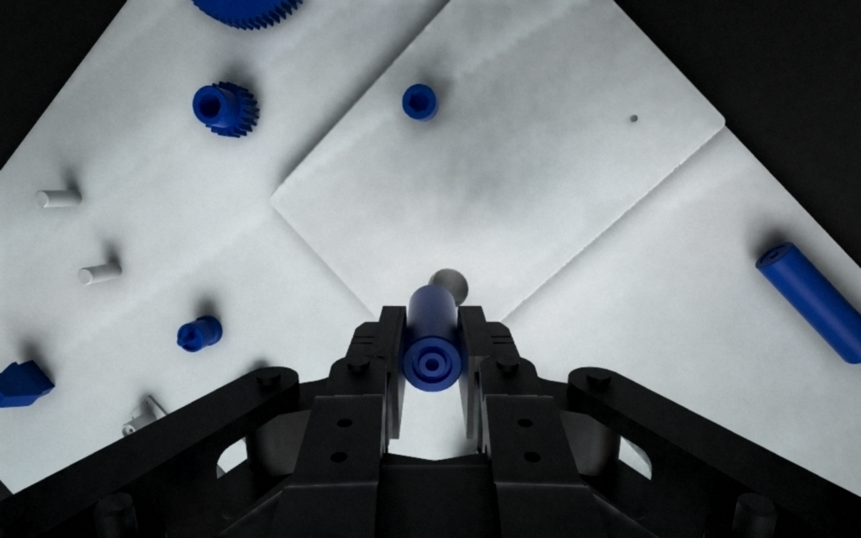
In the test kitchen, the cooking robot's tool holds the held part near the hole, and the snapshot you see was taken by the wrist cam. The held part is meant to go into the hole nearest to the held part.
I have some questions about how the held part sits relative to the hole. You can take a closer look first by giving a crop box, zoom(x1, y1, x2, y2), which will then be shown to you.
zoom(330, 240, 500, 410)
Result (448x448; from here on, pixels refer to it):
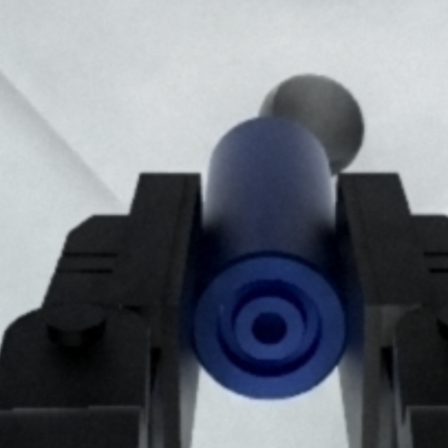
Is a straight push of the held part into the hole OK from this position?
Not yet. Tilt the held part's back end 10 degrees left and 6 degrees up in the image, pivoting on its leading end. Then push it straight in.
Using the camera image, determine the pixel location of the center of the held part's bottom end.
(268, 174)
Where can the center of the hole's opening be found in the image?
(309, 127)
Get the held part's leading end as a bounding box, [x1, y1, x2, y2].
[208, 115, 329, 231]
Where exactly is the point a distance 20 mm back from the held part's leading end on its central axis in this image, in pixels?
(269, 227)
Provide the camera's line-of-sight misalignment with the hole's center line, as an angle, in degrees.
14 degrees
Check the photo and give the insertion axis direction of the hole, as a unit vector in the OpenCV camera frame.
[0.18, -0.15, 0.97]
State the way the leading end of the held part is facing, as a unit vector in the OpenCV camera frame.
[0.00, -0.25, 0.97]
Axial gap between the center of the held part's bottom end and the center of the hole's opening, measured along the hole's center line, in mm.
Unclear when looking along the axis: about 16 to 40 mm. A look from the side would settle it.
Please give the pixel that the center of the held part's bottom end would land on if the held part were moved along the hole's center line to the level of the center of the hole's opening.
(306, 127)
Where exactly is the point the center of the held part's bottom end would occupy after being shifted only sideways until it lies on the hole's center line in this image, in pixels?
(272, 173)
